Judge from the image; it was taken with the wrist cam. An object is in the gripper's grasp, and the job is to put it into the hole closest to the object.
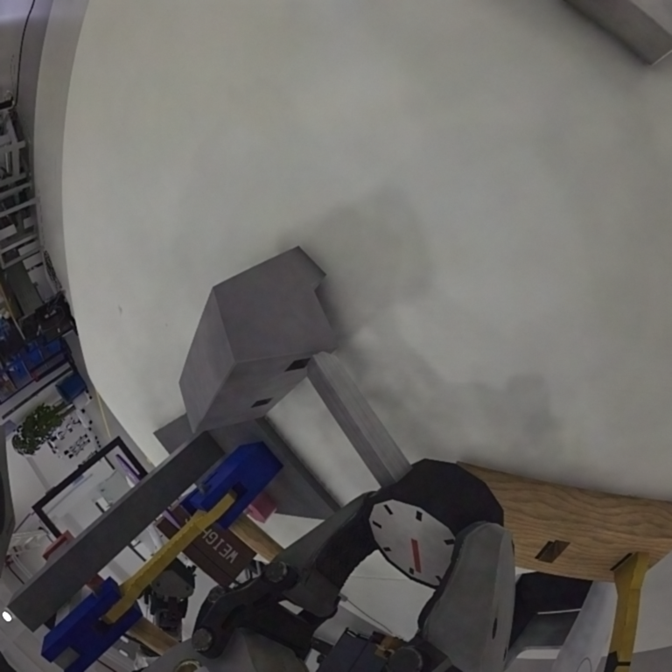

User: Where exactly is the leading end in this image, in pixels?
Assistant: (315,356)
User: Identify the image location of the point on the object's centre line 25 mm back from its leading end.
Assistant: (355,417)
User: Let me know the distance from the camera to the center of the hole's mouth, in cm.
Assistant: 12.6 cm
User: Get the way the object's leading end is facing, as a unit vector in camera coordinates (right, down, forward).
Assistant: [-0.55, -0.79, 0.28]
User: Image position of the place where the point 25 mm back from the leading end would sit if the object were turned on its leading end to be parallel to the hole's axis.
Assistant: (344,423)
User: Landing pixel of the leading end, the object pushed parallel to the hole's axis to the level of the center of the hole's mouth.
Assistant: (312,349)
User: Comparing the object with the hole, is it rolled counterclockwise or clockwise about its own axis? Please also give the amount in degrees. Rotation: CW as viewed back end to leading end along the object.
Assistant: 4 degrees counterclockwise
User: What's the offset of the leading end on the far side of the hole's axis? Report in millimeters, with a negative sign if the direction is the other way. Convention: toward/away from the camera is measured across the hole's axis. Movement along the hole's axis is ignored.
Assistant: -10.5
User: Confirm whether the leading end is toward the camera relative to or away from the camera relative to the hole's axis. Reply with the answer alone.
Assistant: Toward
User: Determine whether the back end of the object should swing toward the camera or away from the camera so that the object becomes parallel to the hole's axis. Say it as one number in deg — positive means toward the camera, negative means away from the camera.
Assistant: 2
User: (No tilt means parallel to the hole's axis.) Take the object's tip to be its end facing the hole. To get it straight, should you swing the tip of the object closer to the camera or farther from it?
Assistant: farther
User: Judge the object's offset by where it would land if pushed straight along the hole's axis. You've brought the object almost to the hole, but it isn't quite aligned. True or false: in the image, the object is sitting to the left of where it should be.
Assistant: False
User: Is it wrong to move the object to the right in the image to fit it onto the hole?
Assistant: Yes
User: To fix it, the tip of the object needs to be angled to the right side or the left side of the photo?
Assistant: It needs to be angled to the right side.
